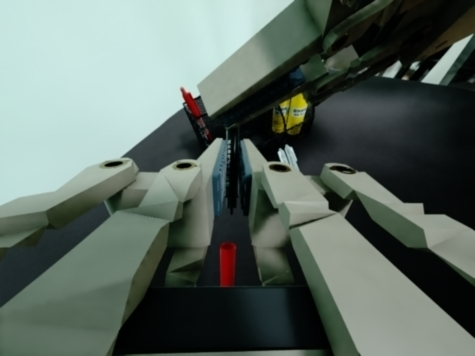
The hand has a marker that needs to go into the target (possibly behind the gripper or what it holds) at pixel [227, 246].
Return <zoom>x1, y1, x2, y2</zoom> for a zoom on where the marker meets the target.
<zoom>170, 150, 270, 250</zoom>
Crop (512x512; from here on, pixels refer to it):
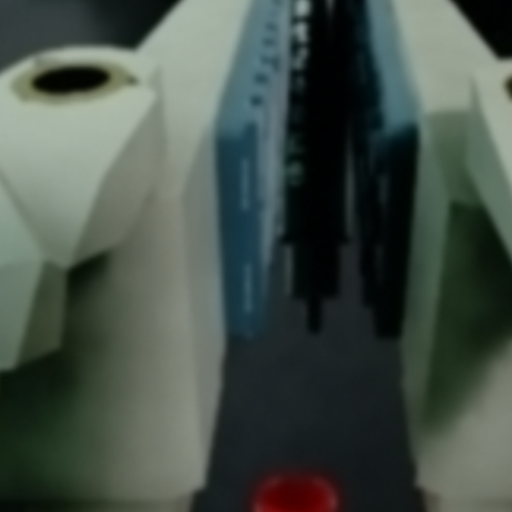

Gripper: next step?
Tilt the marker's tail end 21° towards the camera, pivoting on its leading end. Move the marker 2 mm left. Then slide it straight in.
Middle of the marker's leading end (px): (313, 334)
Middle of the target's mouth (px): (294, 495)
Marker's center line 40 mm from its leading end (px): (318, 43)
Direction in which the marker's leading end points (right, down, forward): [0.00, 0.93, -0.36]
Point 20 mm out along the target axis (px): (296, 332)
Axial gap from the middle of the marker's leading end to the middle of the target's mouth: 20 mm
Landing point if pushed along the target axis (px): (311, 496)
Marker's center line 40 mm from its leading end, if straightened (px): (317, 4)
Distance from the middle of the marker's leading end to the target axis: 2 mm
